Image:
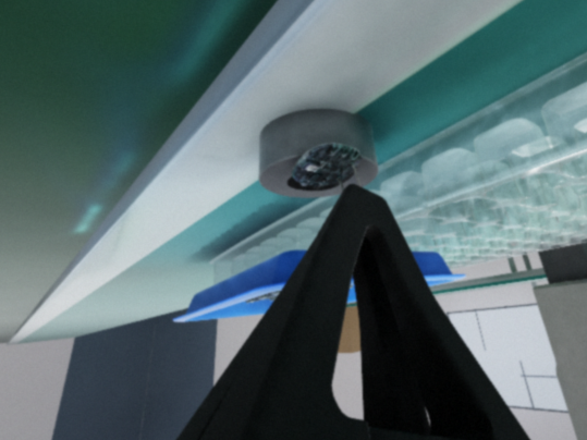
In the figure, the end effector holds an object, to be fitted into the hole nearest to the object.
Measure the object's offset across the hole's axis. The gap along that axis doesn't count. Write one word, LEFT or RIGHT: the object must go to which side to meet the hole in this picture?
LEFT

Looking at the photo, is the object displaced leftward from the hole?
No

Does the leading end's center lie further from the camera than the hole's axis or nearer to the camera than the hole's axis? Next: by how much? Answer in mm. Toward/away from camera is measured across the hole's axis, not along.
nearer, 18 mm

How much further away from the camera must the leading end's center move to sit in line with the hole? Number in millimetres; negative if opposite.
18

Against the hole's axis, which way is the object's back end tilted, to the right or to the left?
right

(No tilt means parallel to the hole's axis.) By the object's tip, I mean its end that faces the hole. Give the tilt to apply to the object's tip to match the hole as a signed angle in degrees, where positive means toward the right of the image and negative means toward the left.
+4.8°

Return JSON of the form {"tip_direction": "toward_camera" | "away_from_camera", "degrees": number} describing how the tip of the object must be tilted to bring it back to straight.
{"tip_direction": "toward_camera", "degrees": 8.4}

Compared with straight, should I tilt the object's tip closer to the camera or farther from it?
Closer to the camera.
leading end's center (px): (326, 164)
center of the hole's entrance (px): (320, 178)
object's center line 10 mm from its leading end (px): (331, 190)
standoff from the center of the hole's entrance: 2 mm
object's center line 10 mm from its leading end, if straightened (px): (328, 192)
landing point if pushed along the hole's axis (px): (325, 159)
